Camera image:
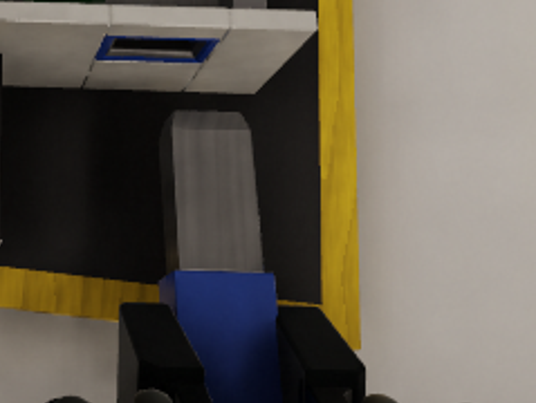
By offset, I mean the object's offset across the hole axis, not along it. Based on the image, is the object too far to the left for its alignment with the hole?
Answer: No
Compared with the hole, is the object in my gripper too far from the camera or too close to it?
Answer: It's too far from the camera.
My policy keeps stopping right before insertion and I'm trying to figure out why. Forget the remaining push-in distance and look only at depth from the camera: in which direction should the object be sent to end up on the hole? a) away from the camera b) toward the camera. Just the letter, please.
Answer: b
